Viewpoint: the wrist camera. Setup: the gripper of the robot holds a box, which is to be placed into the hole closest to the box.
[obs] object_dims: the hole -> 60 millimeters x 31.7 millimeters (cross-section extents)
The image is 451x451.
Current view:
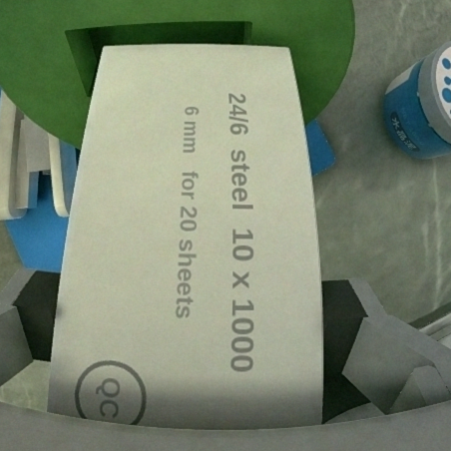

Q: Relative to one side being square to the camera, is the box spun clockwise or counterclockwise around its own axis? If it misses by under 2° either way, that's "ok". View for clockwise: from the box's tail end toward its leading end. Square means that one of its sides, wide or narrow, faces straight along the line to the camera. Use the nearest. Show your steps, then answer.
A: Across its leading end, its midline runs from x=111, y=76 to x=281, y=78
Square to the camera, that would run from x=111, y=76 to x=281, y=79
So it's rolled about 1° counterclockwise
Answer: ok

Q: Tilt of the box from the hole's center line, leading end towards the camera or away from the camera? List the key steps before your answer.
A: If it were straight, the box would be seen about 42° from end-on
It's seen about 48° from end-on
Its tail end leans 48 - 42 = 6° away from the camera, so its leading end points towards the camera
Answer: towards

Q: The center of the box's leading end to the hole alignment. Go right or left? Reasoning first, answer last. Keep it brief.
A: Leading end at x=196, y=75, hole at x=160, y=61
Gap along the axis ≈ 2.3 mm
Pushed straight in, it lands at x=196, y=71
Its miss has a component of 36.8 px right
Scale that way ≈ 2.94 px/mm
Offset = 36.8 / 2.94 = 12.5 mm
Answer: left

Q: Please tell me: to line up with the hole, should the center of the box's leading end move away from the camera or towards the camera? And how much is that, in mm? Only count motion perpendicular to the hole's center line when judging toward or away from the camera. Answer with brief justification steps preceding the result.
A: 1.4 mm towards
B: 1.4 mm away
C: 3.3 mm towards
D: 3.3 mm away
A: Leading end at x=196, y=75, hole at x=160, y=61
Gap along the axis ≈ 2.3 mm
Pushed straight in, it lands at x=196, y=71
Its miss has a component of 7.4 px away from the camera
Scale that way ≈ 2.21 px/mm
Offset = 7.4 / 2.21 = 3.3 mm
Answer: C

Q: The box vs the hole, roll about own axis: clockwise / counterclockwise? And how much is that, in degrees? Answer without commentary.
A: 2° clockwise

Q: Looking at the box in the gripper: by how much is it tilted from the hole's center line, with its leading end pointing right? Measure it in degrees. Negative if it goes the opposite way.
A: -1
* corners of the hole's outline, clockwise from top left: x=63, y=30, x=252, y=21, x=246, y=93, x=87, y=97
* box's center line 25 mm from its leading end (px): x=195, y=137
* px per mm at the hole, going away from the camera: 2.2
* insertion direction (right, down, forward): [0.07, -0.84, 0.53]
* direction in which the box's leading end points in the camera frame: [0.06, -0.90, 0.44]
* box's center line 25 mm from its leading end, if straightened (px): x=195, y=132
